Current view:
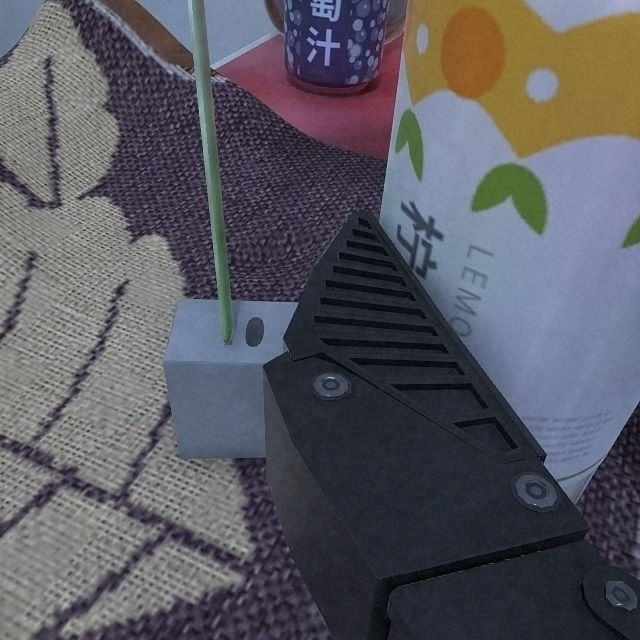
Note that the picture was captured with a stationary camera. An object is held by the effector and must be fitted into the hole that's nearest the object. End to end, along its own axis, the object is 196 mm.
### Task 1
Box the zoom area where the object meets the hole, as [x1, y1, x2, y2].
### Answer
[130, 200, 310, 380]
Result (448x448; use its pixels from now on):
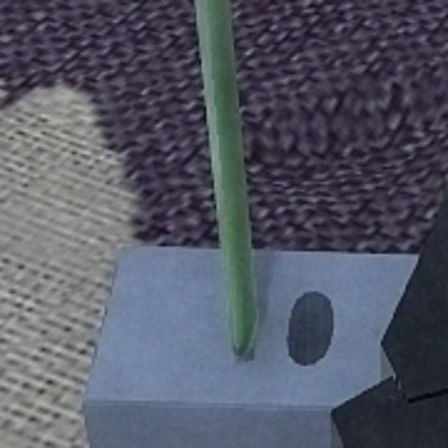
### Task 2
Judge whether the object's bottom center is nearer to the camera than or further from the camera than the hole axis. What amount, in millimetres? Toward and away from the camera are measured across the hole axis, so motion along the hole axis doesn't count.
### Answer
1 mm nearer
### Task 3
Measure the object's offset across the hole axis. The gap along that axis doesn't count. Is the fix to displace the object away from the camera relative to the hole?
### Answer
Yes
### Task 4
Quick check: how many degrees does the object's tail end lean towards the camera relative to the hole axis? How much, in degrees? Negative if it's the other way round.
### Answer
-11
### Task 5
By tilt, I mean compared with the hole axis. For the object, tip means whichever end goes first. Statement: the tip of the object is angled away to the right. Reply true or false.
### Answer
true
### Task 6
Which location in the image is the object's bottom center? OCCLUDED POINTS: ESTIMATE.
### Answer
(245, 332)
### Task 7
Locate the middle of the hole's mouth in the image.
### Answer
(311, 327)
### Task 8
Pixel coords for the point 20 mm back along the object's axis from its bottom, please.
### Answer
(227, 150)
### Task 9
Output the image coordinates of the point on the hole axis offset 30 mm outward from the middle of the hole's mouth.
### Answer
(305, 78)
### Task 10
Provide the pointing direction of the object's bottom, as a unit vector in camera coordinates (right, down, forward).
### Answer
[0.00, 0.85, 0.52]
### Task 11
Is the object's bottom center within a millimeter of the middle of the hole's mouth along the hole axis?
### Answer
yes
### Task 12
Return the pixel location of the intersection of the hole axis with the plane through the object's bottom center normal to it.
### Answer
(311, 321)
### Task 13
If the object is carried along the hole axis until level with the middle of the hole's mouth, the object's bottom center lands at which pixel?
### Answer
(245, 338)
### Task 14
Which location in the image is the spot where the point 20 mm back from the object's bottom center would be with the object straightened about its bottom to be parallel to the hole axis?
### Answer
(235, 172)
